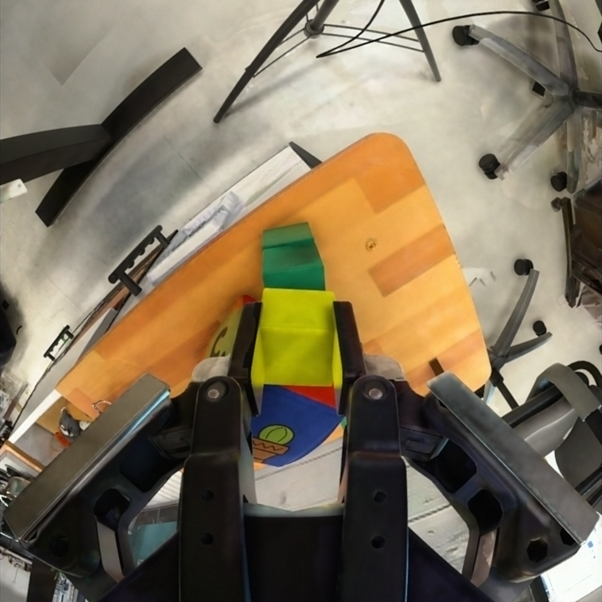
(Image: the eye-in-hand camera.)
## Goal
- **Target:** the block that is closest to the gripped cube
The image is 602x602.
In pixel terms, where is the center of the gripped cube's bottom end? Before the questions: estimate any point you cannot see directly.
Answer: (297, 317)

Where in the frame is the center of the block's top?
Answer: (296, 296)

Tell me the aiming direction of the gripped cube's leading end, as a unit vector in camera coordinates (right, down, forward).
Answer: [0.00, -0.55, 0.84]

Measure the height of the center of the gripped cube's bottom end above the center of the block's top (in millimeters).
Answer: 18.2

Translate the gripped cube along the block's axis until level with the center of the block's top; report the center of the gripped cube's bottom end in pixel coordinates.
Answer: (294, 295)

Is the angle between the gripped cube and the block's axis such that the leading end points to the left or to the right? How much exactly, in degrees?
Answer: 5° right

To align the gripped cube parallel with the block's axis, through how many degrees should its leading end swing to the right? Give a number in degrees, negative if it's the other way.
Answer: -5

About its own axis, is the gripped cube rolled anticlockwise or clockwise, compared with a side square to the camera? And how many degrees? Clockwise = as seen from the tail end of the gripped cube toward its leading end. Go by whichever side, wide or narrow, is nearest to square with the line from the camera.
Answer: 2° clockwise

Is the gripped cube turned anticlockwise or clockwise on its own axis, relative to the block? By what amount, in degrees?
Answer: 8° clockwise

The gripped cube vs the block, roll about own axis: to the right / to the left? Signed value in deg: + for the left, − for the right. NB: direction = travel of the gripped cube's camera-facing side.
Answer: -8

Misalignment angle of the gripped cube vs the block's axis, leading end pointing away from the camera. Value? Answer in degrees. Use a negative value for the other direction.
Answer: 0

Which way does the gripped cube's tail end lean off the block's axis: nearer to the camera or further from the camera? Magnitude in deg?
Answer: 0°

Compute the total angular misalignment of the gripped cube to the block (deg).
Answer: 5
